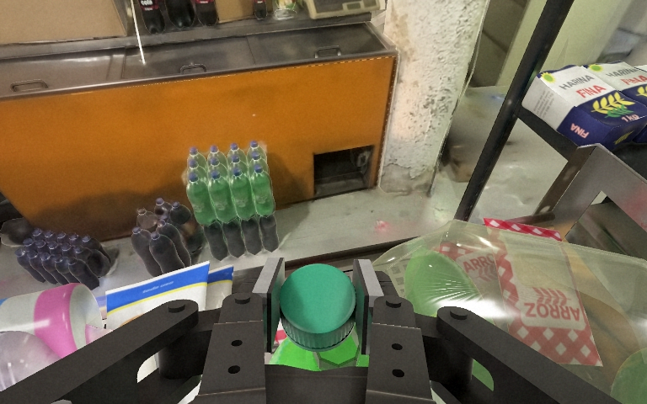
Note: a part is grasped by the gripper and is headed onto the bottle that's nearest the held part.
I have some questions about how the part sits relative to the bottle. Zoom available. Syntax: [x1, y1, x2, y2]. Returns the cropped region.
[220, 224, 400, 404]
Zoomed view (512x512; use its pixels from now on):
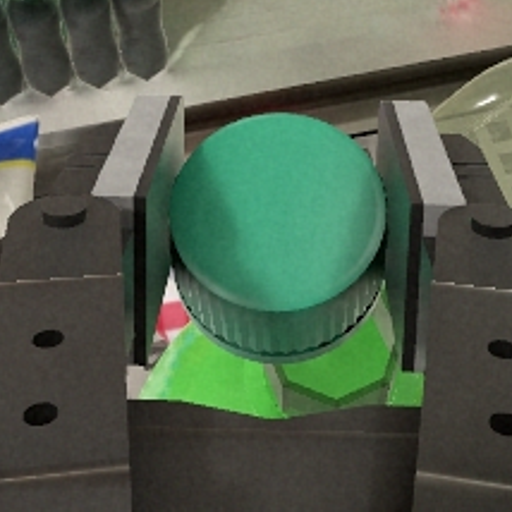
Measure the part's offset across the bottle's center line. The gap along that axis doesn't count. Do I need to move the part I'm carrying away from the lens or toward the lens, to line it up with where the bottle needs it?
I need to move it away from the lens.
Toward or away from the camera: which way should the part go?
Away from the camera
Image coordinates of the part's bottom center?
[279, 256]
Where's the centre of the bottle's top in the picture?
[333, 331]
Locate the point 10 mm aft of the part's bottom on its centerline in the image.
[278, 224]
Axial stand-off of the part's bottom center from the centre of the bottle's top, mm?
37.2 mm
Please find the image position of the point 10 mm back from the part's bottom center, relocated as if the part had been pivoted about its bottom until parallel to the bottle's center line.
[279, 223]
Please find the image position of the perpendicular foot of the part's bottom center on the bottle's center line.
[341, 228]
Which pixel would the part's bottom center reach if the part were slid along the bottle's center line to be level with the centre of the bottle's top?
[281, 357]
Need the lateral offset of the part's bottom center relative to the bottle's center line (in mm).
10.4
